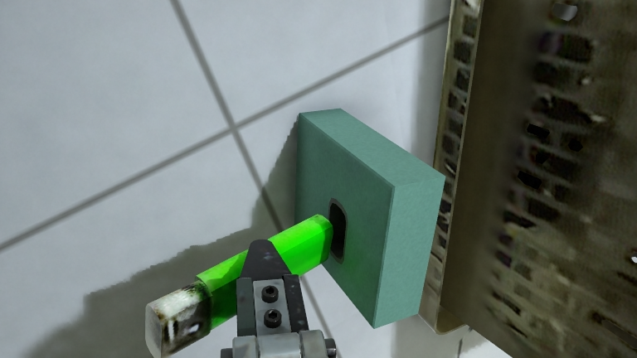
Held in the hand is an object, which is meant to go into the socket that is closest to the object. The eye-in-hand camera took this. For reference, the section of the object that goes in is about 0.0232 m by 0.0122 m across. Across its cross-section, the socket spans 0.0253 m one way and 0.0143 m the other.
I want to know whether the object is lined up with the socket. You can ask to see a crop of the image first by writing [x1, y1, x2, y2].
[80, 28, 410, 358]
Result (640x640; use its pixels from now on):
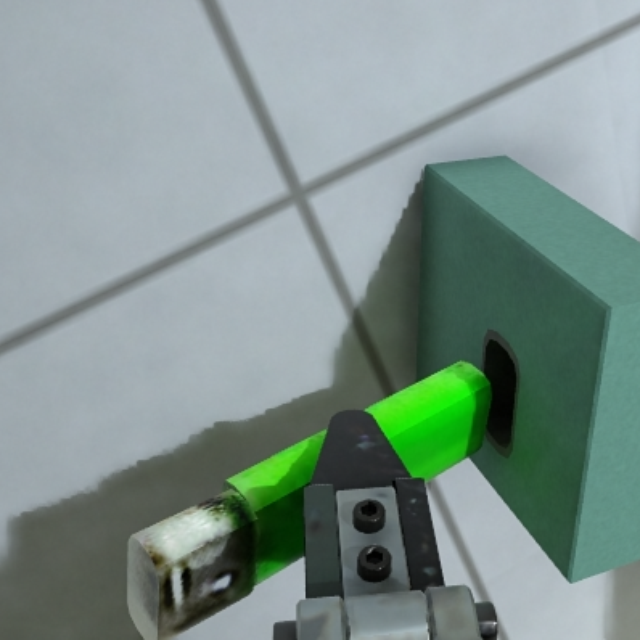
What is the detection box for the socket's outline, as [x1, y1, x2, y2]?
[480, 339, 516, 448]
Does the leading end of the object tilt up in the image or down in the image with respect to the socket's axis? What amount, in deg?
up, 11 degrees
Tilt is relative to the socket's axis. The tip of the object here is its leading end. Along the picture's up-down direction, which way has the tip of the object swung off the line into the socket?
Upward
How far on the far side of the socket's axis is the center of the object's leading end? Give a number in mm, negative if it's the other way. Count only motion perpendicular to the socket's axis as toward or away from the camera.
5
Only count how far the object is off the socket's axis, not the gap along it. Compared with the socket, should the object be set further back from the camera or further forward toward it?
Further forward
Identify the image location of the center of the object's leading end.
(468, 407)
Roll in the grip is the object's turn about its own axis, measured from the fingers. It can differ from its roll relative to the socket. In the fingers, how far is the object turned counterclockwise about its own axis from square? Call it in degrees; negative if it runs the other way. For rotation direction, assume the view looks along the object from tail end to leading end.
-6
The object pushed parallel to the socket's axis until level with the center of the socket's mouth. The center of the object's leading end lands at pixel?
(490, 402)
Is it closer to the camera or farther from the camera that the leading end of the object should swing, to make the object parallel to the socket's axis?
closer
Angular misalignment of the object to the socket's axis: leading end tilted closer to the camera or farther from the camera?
farther
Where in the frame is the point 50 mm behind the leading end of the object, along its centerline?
(285, 503)
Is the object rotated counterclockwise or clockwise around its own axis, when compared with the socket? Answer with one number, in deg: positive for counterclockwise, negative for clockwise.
-8
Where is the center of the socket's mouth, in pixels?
(498, 394)
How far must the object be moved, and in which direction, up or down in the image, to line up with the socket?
1 mm up
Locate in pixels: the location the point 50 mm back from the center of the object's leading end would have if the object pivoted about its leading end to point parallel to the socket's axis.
(254, 459)
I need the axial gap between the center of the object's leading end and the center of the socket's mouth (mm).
6 mm
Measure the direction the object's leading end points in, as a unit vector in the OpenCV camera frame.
[0.72, -0.30, 0.62]
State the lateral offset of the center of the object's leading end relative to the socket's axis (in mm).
5 mm
